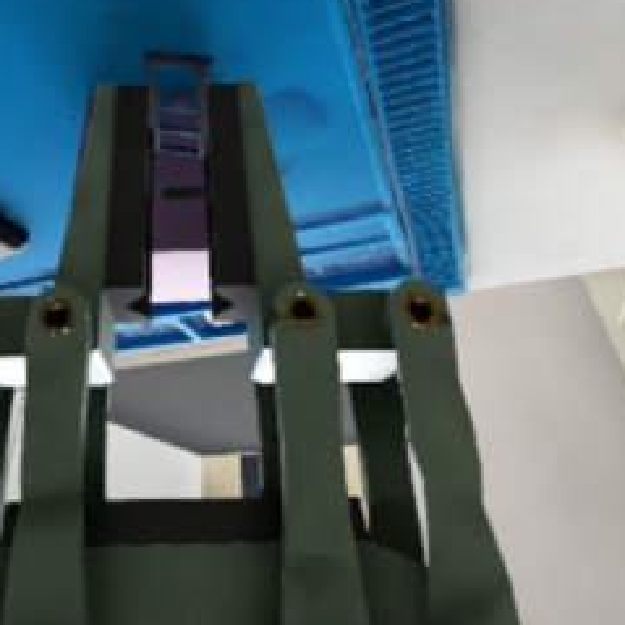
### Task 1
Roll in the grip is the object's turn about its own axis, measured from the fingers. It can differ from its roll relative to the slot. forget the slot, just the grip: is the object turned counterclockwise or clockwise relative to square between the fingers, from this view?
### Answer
clockwise

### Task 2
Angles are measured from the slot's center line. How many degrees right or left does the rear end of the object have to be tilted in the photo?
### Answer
3° left.

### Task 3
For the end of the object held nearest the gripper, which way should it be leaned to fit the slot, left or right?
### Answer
left

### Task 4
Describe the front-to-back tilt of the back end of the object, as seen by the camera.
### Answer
Leaning toward the camera

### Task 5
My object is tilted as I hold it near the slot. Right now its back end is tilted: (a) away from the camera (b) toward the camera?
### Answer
b

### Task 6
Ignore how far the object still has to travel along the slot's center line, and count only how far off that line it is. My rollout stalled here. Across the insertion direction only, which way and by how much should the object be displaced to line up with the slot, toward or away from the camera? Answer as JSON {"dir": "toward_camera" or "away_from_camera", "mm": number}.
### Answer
{"dir": "away_from_camera", "mm": 6.9}

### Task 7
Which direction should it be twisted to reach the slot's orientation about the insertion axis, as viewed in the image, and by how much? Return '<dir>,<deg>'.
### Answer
counterclockwise,9

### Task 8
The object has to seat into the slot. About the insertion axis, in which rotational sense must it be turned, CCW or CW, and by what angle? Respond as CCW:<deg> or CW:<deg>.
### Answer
CCW:9

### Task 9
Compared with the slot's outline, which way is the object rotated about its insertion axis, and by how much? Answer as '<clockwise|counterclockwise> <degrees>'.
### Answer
clockwise 9
